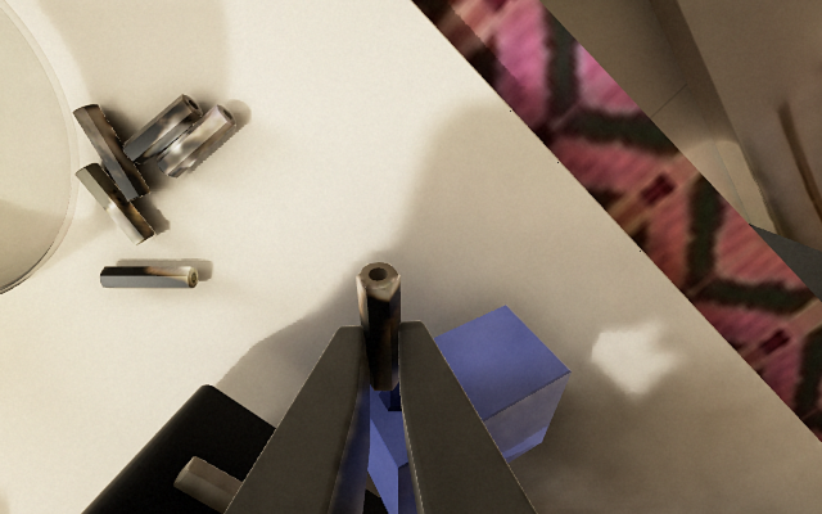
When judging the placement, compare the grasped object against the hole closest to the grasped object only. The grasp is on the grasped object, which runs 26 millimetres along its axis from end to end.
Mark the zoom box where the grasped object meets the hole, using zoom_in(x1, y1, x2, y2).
zoom_in(230, 250, 470, 490)
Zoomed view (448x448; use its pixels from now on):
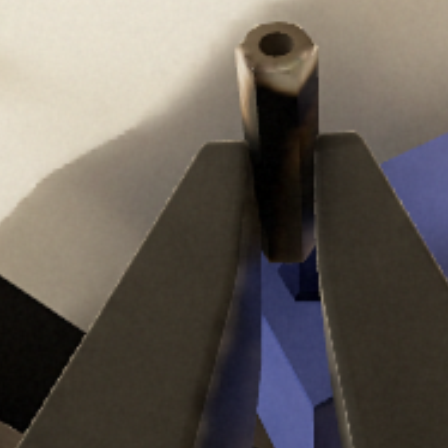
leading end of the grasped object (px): (287, 239)
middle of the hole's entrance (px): (316, 270)
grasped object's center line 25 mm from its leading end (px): (276, 54)
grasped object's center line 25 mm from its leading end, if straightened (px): (279, 54)
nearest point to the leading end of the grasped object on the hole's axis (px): (316, 221)
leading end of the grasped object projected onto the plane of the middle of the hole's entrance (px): (289, 288)

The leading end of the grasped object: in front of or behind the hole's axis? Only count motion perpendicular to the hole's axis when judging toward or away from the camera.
in front

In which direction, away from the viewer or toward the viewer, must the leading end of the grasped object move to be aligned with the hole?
away

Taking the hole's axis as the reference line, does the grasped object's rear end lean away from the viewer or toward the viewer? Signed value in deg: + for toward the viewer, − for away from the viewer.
0
